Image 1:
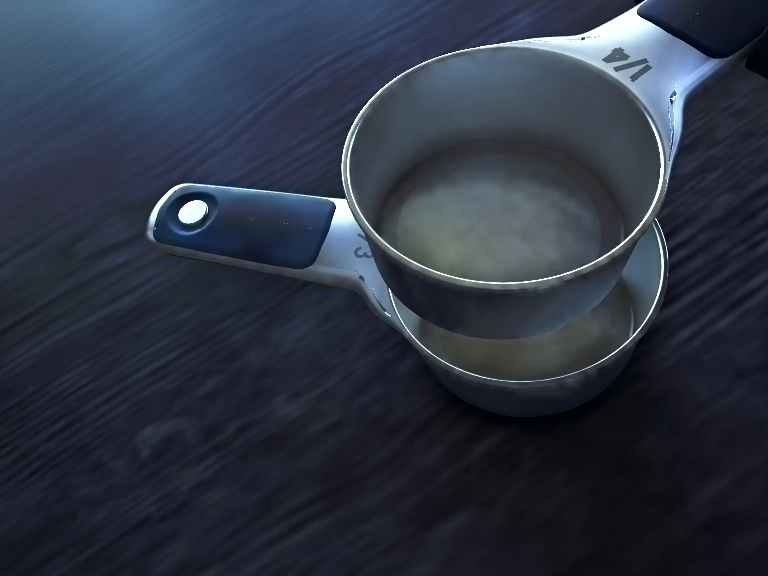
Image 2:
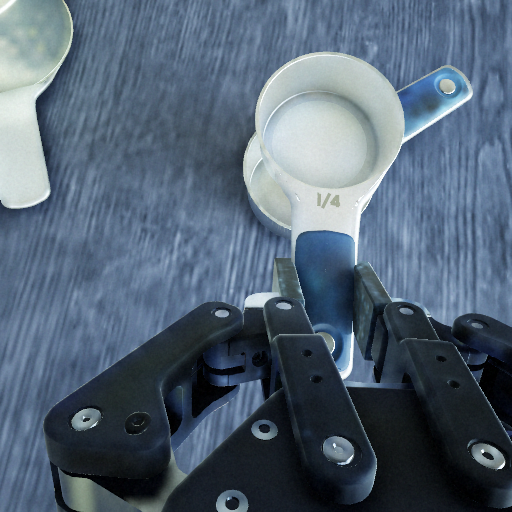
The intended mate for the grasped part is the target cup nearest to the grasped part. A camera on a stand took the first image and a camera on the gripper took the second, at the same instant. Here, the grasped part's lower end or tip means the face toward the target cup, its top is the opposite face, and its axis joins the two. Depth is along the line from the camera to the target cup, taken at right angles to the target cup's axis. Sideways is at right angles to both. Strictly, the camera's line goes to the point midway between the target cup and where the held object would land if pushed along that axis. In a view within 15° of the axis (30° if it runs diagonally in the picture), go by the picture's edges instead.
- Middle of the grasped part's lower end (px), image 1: (496, 231)
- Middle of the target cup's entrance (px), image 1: (519, 257)
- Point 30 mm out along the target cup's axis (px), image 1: (513, 173)
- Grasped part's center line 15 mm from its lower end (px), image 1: (498, 186)
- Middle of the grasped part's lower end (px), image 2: (319, 145)
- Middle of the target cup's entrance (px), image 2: (310, 169)
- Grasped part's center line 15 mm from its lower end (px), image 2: (325, 130)
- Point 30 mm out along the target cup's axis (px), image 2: (325, 138)
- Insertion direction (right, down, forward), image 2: [-0.09, 0.23, 0.97]
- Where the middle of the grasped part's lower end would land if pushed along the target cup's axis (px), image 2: (312, 159)
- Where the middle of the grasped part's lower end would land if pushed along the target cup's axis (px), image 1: (500, 267)

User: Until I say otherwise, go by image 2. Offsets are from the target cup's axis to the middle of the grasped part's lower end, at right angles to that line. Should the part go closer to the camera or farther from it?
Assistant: Closer

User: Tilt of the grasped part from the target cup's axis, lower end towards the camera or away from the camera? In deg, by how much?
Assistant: 5° away

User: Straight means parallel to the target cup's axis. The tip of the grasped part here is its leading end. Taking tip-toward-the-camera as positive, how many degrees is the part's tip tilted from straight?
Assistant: -5 degrees

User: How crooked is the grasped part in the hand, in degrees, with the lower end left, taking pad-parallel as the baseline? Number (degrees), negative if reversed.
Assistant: 0

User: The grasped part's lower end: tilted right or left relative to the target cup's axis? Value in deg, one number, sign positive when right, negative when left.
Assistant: 1

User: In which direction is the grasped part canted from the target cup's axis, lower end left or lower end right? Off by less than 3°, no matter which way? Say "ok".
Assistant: ok
